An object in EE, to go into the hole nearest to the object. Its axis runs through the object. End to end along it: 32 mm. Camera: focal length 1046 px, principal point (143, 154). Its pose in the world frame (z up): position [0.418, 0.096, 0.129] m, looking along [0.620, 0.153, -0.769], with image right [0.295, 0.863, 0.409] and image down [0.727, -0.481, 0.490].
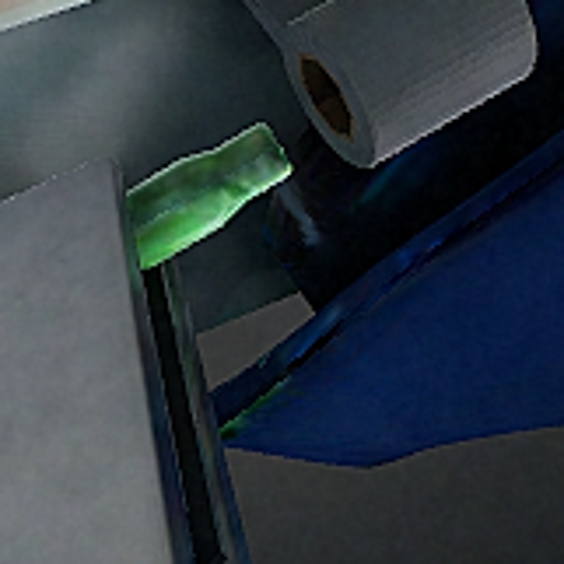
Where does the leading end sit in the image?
(279, 146)
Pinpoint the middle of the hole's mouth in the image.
(325, 96)
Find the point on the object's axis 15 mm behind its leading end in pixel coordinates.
(187, 201)
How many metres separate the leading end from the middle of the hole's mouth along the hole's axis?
0.0064 m
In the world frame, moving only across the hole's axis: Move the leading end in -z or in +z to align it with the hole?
+z
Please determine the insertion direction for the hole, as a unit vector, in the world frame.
[0.00, 1.00, 0.00]
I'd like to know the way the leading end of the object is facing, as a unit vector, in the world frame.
[-0.20, 0.96, 0.19]
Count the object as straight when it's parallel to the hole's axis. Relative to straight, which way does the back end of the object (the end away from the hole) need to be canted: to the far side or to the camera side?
Camera side
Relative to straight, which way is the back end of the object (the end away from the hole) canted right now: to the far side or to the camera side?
Far side
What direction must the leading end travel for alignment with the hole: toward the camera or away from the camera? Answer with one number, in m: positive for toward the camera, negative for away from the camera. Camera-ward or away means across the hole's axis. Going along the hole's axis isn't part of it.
+0.0088
